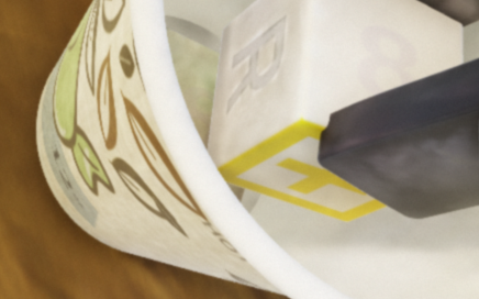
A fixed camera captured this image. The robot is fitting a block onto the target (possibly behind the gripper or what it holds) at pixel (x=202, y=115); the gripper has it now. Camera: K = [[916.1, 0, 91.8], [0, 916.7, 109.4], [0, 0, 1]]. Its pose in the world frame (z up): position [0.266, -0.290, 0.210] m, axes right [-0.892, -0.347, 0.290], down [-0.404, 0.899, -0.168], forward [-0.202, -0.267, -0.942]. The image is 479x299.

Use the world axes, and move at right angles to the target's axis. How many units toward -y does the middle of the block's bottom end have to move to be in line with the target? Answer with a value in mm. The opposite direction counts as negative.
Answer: 5.9
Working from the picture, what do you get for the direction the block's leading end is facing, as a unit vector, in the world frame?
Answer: [0.03, 0.21, -0.98]
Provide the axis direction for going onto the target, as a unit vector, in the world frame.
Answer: [0.00, 0.00, -1.00]
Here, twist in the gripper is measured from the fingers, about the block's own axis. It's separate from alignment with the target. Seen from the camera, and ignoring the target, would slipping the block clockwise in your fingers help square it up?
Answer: Yes
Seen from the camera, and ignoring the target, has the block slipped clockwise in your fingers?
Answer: No
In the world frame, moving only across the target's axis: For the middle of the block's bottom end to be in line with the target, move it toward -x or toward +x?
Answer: +x
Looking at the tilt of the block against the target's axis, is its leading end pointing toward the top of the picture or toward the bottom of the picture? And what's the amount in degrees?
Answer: Down, 8°
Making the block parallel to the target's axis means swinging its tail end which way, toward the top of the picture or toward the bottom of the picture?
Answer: Down
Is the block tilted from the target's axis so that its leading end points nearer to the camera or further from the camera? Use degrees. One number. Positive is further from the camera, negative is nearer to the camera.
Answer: -9
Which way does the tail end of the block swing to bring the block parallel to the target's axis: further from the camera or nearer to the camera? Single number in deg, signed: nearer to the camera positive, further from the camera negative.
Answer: 9
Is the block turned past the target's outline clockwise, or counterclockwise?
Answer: counterclockwise
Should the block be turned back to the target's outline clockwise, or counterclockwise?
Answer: clockwise
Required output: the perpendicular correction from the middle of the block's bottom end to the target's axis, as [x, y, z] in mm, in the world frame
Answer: [3.9, -5.9, 0.0]
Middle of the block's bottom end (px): (283, 124)
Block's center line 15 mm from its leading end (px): (334, 94)
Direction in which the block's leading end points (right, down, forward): [-0.38, 0.35, 0.86]
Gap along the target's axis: 32.1 mm
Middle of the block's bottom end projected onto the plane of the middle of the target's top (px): (209, 147)
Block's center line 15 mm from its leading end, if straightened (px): (328, 110)
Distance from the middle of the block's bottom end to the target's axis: 7.1 mm
